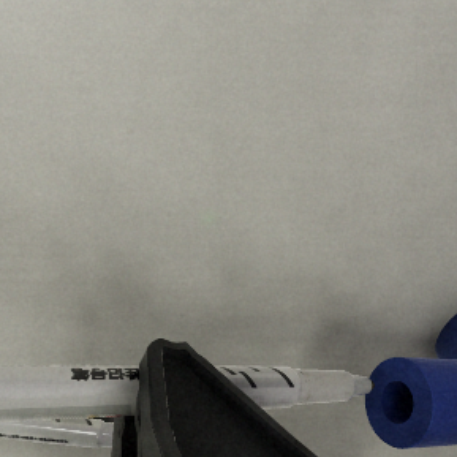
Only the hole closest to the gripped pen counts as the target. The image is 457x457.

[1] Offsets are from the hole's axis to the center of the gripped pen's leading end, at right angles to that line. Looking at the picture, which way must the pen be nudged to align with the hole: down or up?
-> Down

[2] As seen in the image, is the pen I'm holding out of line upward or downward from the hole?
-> upward

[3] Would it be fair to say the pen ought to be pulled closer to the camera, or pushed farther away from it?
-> pulled
